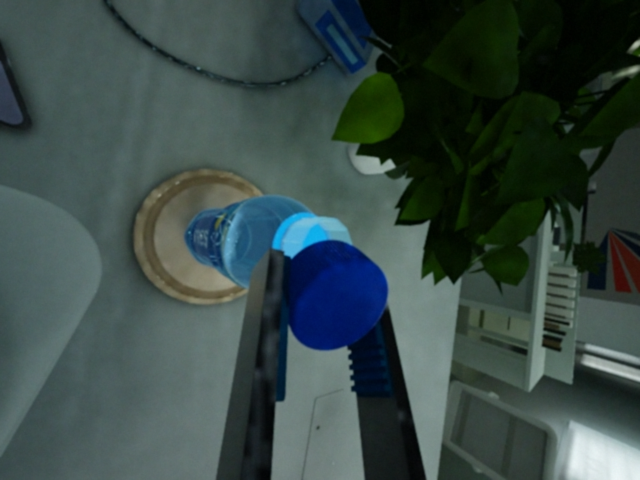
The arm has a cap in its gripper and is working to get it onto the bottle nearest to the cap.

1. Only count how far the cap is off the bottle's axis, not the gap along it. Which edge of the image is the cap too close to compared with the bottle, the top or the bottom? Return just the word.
bottom
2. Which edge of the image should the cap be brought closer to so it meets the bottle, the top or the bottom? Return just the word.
top
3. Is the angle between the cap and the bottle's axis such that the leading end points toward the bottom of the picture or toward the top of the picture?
up
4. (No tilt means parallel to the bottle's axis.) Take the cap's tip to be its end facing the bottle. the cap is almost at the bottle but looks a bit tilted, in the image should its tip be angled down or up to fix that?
its tip should be angled down.
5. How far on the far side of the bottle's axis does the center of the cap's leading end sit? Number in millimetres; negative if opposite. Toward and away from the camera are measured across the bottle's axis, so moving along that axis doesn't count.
-8.0
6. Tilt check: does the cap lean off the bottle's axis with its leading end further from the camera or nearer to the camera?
further
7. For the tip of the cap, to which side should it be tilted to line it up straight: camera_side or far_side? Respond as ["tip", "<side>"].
["tip", "camera_side"]
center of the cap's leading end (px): (323, 281)
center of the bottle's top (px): (328, 252)
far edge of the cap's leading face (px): (357, 289)
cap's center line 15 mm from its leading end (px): (338, 301)
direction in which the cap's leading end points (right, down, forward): [-0.37, -0.37, 0.85]
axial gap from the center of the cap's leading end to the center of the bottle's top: 9.8 mm
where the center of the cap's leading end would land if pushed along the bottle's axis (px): (310, 277)
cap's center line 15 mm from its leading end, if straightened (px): (347, 288)
